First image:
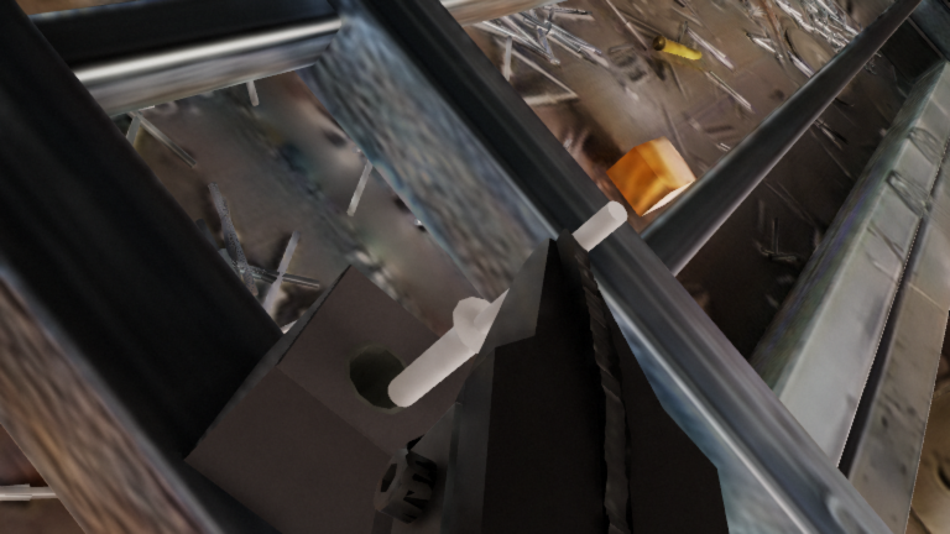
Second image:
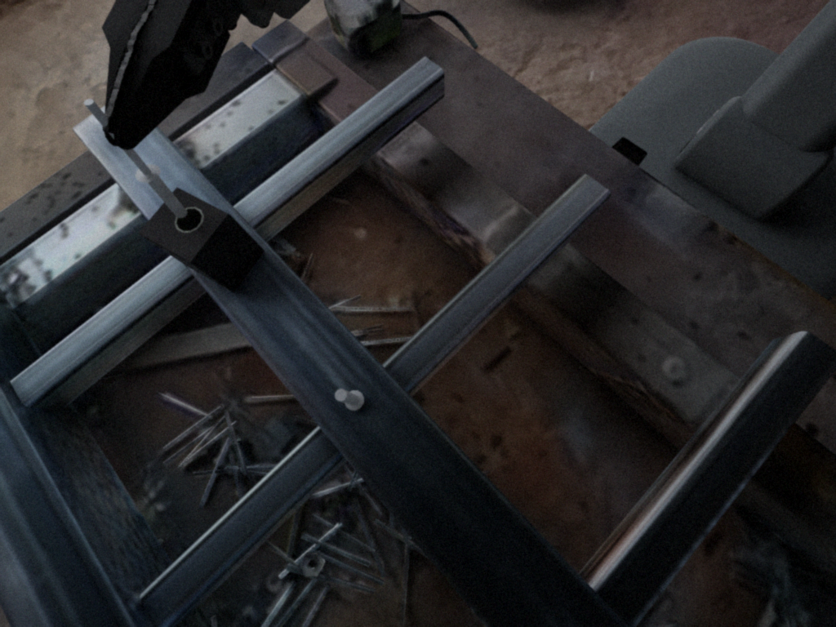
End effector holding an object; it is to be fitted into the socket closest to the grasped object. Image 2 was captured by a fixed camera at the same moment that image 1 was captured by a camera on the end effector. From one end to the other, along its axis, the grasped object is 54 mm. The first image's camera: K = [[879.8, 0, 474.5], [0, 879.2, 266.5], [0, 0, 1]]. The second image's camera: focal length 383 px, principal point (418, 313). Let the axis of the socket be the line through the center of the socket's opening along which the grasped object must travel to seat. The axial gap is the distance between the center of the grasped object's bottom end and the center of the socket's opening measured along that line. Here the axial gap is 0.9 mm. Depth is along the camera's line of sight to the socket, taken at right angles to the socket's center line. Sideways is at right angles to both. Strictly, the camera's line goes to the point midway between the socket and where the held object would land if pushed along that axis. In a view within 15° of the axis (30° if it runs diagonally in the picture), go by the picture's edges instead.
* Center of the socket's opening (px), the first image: (379, 376)
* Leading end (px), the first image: (401, 392)
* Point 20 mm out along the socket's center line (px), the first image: (452, 312)
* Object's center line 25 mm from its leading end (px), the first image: (484, 322)
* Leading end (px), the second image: (181, 213)
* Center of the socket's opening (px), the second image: (189, 219)
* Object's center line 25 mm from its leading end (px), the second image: (146, 171)
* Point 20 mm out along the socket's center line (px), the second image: (156, 191)
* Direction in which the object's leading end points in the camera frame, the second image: [-0.04, 0.39, 0.92]
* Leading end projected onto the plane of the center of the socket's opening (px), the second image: (183, 214)
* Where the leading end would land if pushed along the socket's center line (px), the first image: (398, 395)

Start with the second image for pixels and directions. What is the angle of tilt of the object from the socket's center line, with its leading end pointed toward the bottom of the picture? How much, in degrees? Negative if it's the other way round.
8

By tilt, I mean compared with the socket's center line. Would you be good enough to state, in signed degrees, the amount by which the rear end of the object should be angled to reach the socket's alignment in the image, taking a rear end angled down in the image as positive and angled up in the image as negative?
+8°

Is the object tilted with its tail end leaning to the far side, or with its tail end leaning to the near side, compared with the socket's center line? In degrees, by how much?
1° to the near side

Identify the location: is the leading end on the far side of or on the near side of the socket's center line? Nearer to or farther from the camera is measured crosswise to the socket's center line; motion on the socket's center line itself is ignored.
Far side

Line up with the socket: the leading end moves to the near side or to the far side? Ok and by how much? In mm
4 mm to the near side
